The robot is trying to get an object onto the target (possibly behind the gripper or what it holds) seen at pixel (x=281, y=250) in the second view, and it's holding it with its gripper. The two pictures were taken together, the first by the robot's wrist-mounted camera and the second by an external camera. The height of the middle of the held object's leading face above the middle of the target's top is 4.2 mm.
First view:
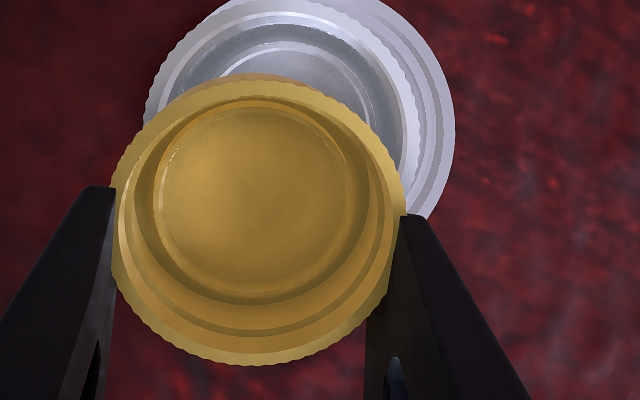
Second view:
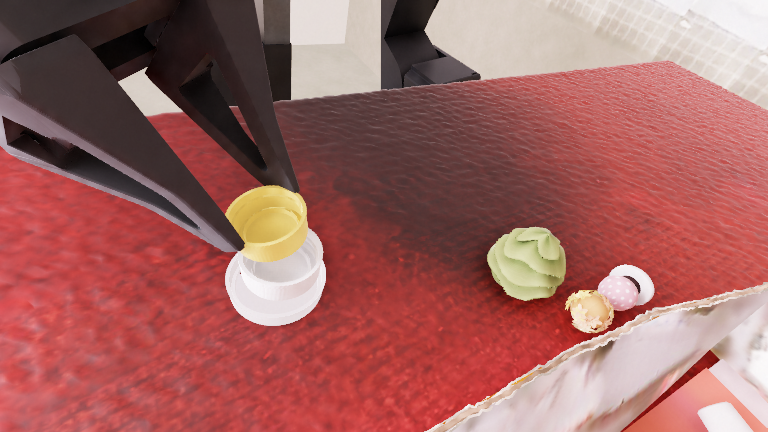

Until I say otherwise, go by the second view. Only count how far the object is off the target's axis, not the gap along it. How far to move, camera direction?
6.0 mm toward the camera.
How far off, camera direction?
6.0 mm too far from the camera.
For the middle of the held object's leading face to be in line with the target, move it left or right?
Right
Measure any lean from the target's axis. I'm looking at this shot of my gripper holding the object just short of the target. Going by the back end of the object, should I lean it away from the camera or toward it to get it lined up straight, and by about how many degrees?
Away from the camera, 2°
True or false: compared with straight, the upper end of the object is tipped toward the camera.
True
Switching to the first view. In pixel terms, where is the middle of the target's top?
(280, 140)
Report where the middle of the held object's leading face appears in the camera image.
(253, 194)
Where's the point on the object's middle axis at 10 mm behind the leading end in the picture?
(257, 222)
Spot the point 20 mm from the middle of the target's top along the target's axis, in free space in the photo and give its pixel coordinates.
(269, 159)
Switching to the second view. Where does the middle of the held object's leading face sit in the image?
(272, 233)
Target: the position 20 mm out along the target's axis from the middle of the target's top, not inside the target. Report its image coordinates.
(281, 218)
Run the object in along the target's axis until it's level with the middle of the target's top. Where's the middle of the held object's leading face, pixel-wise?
(273, 240)
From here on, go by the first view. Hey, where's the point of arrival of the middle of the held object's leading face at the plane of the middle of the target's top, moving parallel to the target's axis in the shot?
(256, 189)
